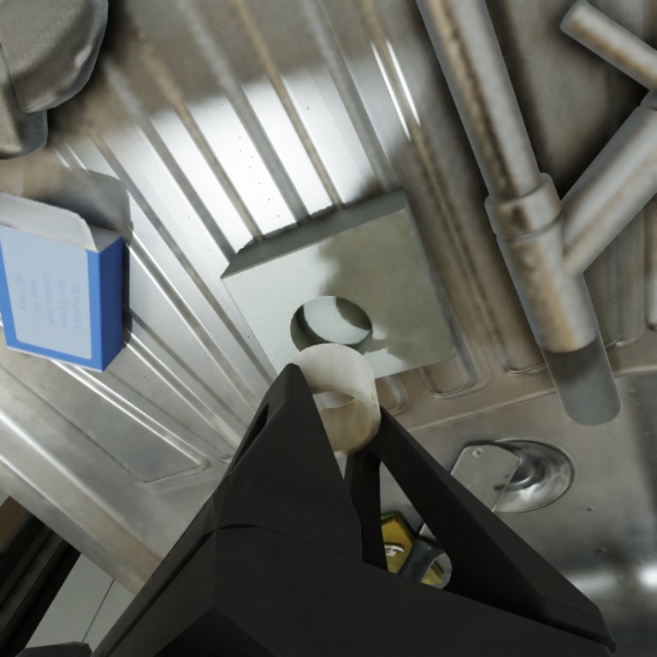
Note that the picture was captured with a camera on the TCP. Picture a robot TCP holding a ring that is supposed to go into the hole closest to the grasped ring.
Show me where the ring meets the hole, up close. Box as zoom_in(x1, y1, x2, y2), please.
zoom_in(180, 260, 420, 500)
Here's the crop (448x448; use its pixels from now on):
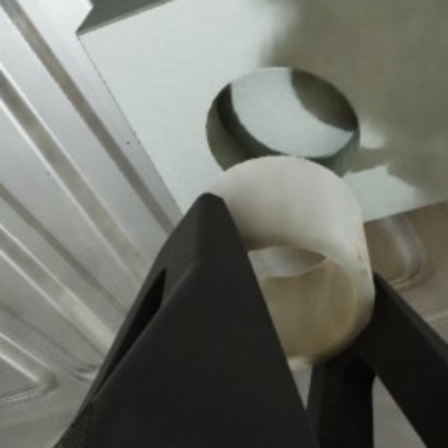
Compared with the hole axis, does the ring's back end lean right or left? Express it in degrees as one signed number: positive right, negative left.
8
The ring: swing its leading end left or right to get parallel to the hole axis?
Right
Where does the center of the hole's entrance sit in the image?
(282, 135)
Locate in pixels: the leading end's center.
(276, 223)
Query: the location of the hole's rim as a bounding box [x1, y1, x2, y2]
[206, 67, 360, 197]
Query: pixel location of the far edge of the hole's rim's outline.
(271, 196)
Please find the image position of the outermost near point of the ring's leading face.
(289, 153)
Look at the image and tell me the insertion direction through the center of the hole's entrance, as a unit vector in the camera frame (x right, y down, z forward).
[0.11, -0.53, 0.84]
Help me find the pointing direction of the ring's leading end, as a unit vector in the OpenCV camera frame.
[-0.03, -0.54, 0.84]
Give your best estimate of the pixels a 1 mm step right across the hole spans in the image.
4.9
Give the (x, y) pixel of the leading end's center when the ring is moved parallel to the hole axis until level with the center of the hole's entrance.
(291, 136)
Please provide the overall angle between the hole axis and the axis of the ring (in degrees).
8°
